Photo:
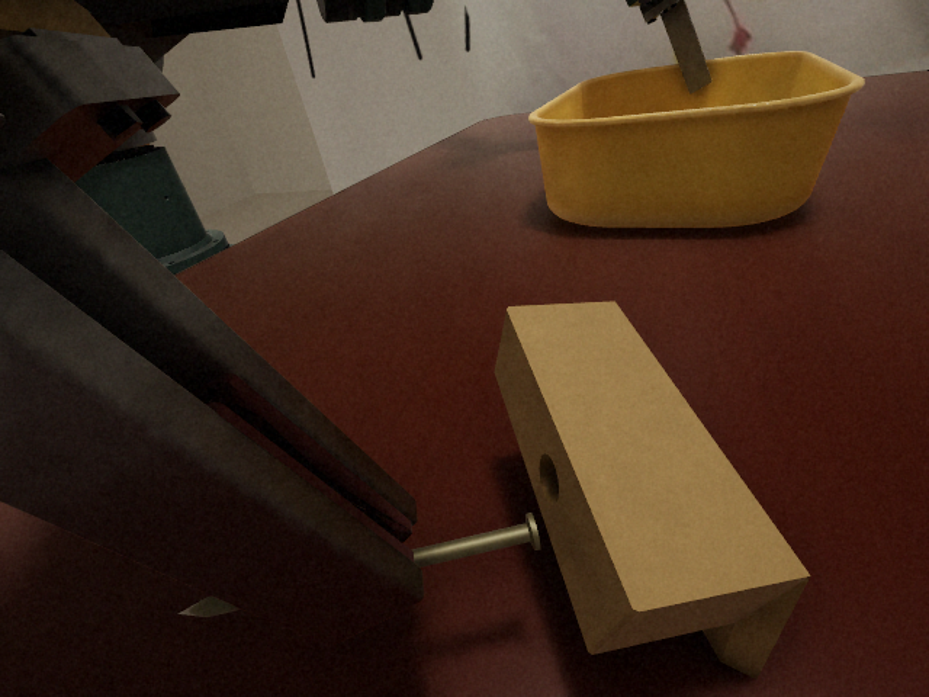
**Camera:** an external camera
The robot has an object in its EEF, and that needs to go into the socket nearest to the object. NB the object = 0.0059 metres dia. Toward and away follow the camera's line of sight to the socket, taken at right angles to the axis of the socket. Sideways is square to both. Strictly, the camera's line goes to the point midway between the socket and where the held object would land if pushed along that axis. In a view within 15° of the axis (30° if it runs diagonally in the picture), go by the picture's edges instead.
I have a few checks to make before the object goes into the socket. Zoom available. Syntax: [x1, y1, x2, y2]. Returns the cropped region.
[380, 420, 630, 670]
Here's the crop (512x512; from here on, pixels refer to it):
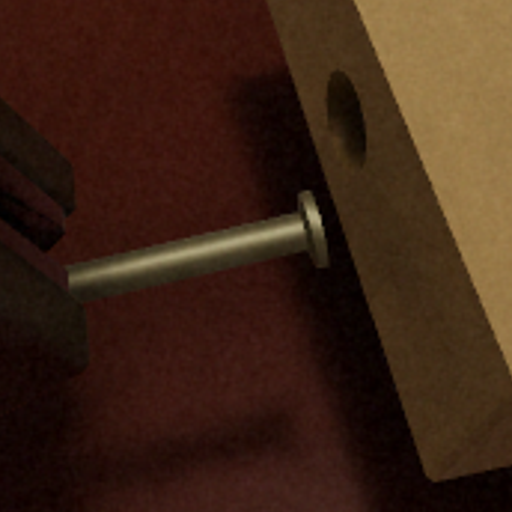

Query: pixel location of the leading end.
(318, 227)

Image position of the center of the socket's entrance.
(345, 121)

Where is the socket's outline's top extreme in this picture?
(334, 69)

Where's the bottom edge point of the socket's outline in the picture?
(355, 175)

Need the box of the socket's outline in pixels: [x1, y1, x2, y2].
[325, 70, 366, 174]

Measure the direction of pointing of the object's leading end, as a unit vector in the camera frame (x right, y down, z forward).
[0.98, -0.20, 0.06]

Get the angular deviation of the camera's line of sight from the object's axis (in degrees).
83

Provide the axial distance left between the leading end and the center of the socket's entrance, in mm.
5.0

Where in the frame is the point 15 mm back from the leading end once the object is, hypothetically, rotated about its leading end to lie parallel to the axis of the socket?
(140, 255)

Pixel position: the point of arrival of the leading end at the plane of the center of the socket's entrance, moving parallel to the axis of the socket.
(374, 218)

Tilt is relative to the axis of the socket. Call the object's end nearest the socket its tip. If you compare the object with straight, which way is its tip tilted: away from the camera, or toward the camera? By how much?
Toward the camera, 11 degrees

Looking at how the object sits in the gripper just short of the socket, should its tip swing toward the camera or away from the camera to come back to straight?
Its tip should swing 11° away from the camera.

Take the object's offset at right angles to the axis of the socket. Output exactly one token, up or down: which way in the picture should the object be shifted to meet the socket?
up

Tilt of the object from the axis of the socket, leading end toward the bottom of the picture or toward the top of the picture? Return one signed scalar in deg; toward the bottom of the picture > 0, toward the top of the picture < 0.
-4

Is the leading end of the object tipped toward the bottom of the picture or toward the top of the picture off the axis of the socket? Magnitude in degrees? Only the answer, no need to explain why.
4° up

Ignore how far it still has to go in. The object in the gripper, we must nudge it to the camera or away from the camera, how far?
Away from the camera, 2.5 mm.

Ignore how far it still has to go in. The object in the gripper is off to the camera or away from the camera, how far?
To the camera, 2.5 mm.

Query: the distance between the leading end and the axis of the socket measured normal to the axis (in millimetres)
8.5
